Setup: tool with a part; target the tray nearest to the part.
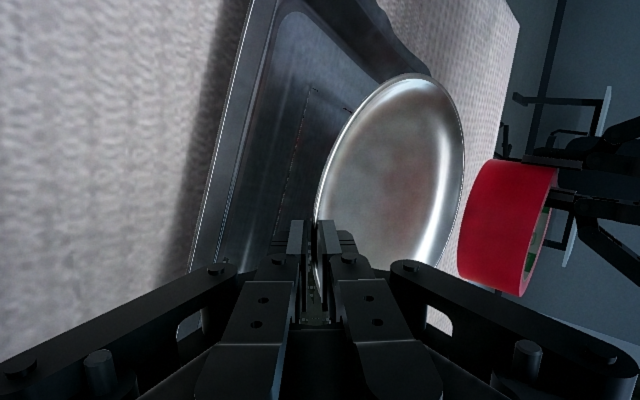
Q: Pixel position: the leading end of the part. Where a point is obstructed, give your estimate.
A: [386, 202]
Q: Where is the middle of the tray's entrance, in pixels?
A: [335, 236]
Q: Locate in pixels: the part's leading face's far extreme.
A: [427, 218]
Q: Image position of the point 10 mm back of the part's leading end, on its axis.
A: [401, 206]
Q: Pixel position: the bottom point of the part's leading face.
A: [358, 291]
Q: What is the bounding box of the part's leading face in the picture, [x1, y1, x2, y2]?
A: [318, 106, 434, 291]
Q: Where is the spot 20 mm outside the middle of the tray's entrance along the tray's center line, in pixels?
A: [364, 245]
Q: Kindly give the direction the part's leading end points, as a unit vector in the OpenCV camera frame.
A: [-0.70, -0.22, 0.68]
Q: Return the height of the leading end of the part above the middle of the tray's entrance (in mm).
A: 20.5 mm
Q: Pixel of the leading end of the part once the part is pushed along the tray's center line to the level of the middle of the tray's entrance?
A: [356, 195]
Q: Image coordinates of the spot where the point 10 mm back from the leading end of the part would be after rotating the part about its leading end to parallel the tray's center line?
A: [402, 206]
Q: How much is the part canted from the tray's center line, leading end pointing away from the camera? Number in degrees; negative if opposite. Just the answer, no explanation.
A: 7
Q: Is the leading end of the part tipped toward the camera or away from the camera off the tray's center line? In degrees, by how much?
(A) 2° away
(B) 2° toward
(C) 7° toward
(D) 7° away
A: D
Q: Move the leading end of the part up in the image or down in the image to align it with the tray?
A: down
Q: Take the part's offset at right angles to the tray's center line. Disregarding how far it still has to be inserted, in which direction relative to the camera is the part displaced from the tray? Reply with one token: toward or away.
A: away
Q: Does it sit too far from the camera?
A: Yes.
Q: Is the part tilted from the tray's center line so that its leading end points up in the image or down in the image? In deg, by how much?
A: up, 2°
